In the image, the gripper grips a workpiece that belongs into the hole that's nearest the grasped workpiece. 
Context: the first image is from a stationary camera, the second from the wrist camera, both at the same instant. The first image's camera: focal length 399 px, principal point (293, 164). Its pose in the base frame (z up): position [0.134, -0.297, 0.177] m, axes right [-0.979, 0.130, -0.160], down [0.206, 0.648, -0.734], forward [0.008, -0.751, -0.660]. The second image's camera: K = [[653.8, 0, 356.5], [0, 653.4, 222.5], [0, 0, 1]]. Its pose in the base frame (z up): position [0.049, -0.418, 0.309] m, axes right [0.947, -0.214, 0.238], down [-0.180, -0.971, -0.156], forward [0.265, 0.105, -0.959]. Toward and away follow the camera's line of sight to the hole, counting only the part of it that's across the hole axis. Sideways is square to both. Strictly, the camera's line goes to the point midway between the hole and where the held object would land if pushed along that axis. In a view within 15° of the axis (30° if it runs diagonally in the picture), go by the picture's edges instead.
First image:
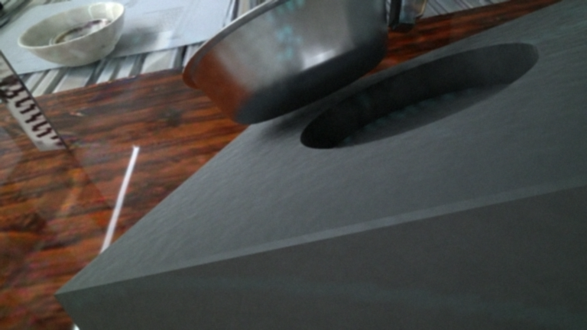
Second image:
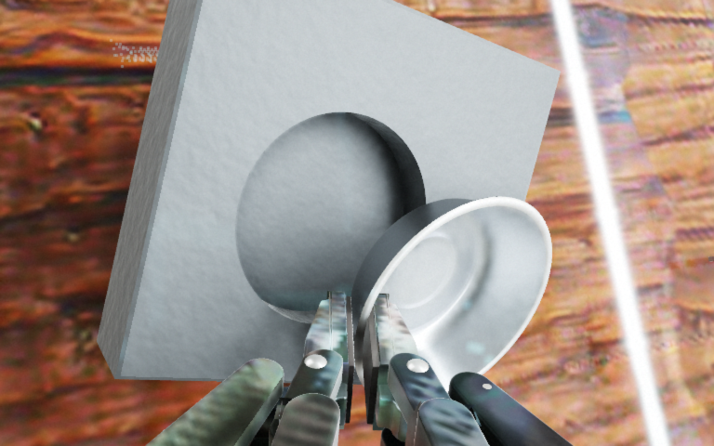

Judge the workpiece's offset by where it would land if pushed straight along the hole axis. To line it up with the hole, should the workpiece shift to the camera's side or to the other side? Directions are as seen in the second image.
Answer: the camera's side
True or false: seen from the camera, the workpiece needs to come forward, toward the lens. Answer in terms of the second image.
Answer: True
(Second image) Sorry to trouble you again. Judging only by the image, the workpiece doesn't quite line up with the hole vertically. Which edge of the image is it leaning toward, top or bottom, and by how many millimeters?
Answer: Bottom, 4 mm
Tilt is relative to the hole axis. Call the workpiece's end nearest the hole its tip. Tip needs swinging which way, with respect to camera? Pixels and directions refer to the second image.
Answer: Away from the camera.
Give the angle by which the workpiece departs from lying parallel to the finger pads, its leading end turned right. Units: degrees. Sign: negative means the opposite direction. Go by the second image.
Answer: -29
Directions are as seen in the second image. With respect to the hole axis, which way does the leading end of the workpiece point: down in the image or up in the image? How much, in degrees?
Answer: up, 13°
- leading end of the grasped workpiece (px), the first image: (312, 95)
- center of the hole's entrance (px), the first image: (406, 93)
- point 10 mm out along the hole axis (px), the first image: (394, 61)
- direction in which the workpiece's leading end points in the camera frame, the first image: [0.41, 0.91, 0.02]
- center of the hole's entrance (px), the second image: (338, 221)
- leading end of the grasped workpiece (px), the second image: (420, 273)
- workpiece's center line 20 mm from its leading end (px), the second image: (457, 306)
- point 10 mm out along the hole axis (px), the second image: (354, 228)
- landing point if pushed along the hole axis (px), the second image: (407, 267)
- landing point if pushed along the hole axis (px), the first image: (321, 114)
